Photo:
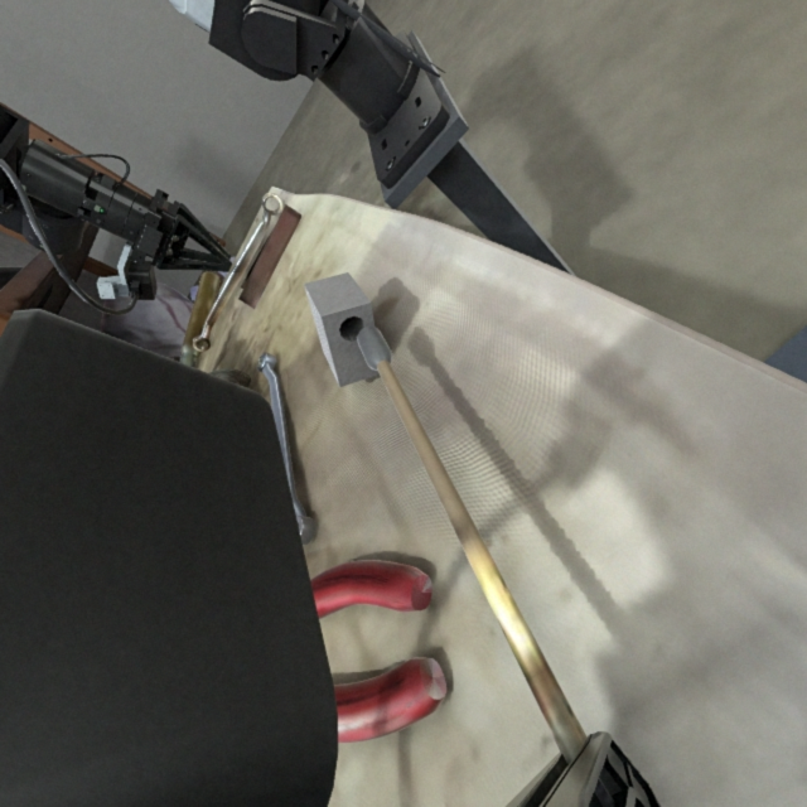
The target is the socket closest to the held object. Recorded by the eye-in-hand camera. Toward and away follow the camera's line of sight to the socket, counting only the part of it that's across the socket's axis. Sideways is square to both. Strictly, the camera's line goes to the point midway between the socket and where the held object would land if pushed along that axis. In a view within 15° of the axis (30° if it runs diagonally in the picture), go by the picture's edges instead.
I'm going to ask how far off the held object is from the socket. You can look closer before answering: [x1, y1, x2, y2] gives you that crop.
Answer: [300, 280, 430, 410]
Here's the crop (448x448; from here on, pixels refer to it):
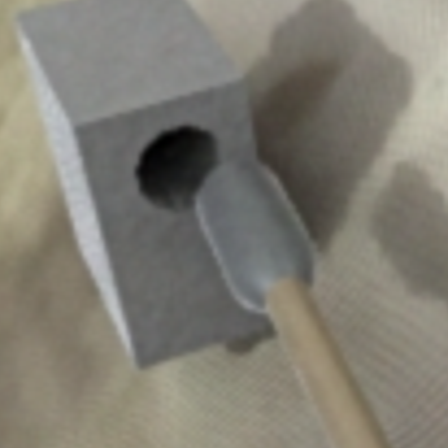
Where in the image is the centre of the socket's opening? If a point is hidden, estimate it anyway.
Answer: (182, 169)
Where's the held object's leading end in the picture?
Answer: (237, 198)
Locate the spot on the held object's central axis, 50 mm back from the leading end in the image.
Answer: (334, 390)
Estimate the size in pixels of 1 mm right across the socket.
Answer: 6.1
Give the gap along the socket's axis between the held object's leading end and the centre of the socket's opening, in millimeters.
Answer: 10.2 mm
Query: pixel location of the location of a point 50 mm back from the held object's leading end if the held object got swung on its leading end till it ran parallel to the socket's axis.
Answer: (356, 378)
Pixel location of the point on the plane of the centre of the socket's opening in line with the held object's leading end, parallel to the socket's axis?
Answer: (217, 168)
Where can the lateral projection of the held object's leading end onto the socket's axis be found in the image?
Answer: (200, 199)
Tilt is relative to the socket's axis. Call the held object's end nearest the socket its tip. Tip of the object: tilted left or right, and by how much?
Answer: Right by 4°
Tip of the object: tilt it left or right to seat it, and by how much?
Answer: Left by 4°
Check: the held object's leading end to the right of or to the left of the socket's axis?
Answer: Right
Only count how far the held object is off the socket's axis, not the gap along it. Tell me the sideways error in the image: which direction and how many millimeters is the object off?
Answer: Right, 5.1 mm
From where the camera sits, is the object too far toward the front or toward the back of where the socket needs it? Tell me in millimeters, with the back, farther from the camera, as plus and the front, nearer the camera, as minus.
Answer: +3.5 mm
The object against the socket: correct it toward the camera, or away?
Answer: toward the camera
